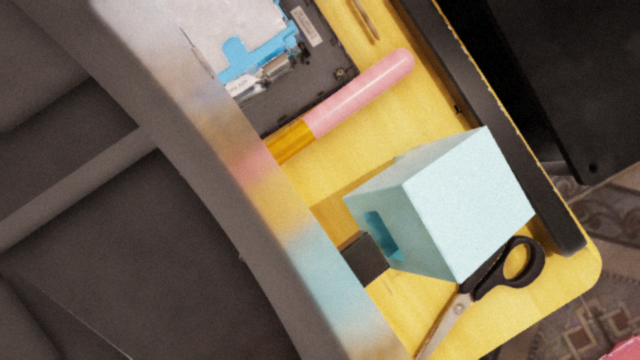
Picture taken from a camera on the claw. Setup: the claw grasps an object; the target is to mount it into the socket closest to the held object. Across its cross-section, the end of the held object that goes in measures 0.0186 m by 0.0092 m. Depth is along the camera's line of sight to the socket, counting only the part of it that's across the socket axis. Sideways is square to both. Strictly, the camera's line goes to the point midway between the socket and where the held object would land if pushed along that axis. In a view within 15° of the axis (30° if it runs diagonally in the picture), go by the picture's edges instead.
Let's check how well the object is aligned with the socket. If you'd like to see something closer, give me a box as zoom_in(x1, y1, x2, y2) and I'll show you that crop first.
zoom_in(320, 170, 440, 290)
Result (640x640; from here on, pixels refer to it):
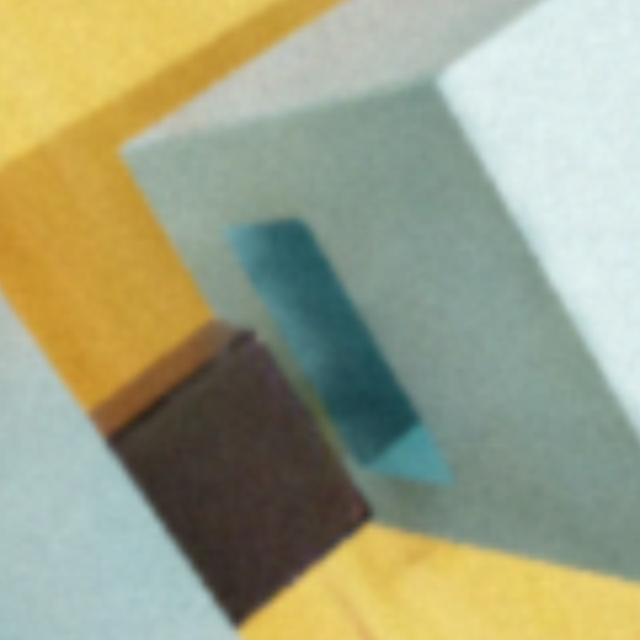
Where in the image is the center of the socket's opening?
[333, 350]
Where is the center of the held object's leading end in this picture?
[296, 412]
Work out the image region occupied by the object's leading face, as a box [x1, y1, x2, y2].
[217, 313, 381, 516]
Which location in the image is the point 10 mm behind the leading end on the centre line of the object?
[198, 487]
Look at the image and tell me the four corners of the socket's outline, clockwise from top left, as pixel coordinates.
[218, 226], [303, 217], [460, 486], [361, 470]
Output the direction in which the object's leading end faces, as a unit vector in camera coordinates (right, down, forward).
[0.81, -0.56, 0.18]
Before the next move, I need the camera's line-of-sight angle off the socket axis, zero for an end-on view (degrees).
66 degrees
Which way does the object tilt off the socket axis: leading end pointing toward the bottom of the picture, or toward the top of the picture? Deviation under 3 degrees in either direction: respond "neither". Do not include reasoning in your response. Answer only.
neither
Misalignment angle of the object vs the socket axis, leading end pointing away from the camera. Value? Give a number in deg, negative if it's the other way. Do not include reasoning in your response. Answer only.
-11
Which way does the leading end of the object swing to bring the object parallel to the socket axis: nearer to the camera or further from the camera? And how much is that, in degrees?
Further, 11 degrees
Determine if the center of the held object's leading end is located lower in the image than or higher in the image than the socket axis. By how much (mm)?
Lower, 2.0 mm
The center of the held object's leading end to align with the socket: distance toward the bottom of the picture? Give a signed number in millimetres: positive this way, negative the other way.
-2.0
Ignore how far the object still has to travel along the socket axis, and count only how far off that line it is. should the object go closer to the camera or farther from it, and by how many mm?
closer to the camera, 4.6 mm
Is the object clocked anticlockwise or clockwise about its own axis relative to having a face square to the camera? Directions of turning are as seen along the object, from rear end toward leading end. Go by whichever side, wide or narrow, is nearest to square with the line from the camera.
Clockwise
